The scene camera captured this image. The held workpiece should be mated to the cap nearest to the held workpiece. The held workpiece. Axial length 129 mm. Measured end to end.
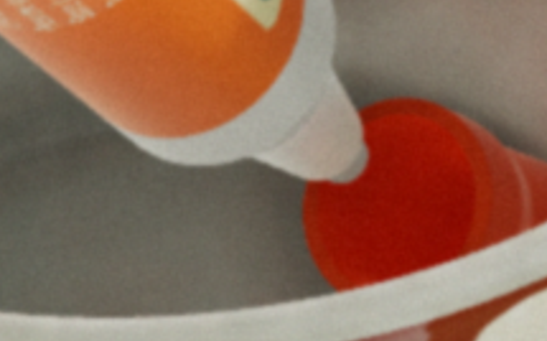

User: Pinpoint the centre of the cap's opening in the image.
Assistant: (395, 203)

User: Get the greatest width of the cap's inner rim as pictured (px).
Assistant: 180 px

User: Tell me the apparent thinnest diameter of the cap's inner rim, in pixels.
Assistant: 155 px

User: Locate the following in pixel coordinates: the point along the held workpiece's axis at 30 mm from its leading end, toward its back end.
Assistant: (185, 17)

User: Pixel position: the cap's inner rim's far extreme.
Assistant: (321, 182)

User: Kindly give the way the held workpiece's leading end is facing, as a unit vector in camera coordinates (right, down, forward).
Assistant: [0.42, 0.30, 0.86]

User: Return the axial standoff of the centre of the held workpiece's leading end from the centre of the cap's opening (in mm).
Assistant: 4.2 mm

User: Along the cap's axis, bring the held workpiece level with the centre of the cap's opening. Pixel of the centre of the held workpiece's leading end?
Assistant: (376, 170)

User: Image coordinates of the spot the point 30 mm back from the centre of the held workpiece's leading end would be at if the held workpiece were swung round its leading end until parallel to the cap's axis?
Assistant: (114, 94)

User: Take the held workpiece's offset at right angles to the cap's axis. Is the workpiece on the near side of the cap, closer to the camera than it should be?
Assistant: No

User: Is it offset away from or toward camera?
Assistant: Away

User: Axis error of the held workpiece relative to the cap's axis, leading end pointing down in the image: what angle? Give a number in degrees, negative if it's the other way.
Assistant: 11.4

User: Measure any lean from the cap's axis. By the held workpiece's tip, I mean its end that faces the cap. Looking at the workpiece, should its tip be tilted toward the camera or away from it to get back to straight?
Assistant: toward

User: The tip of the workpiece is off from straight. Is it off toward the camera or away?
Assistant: away
